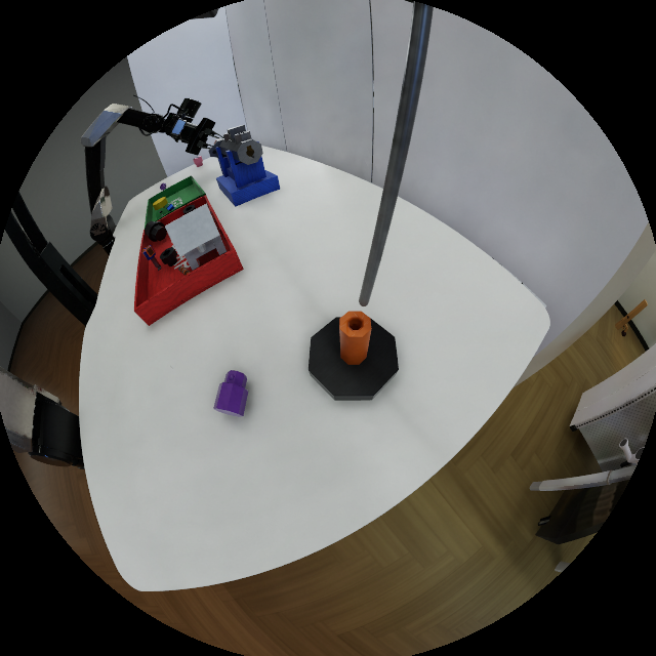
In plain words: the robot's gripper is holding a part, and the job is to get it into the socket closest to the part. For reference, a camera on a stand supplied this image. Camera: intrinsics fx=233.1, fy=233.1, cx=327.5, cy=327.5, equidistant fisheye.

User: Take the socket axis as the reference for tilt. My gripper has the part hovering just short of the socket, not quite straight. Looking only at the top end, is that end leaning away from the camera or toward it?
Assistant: Away from the camera.

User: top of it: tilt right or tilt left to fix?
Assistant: left

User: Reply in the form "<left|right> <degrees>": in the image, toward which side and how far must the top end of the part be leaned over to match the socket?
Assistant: left 7

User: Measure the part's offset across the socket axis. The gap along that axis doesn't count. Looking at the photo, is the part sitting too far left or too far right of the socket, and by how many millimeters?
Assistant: Too far right, 3.9 mm

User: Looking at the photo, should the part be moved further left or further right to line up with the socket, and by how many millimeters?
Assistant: Further left, 3.9 mm

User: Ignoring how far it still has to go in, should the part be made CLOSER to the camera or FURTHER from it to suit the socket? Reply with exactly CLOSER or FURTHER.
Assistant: CLOSER

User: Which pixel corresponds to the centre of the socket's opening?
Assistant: (355, 323)

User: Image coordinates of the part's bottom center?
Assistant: (363, 304)

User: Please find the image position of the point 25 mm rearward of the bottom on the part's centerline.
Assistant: (371, 273)

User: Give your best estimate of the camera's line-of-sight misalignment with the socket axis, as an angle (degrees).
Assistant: 34

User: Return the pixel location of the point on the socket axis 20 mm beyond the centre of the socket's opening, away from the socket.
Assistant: (356, 303)

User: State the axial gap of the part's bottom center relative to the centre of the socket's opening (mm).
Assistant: 11.8

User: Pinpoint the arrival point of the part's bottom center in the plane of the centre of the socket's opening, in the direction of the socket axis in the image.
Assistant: (362, 315)
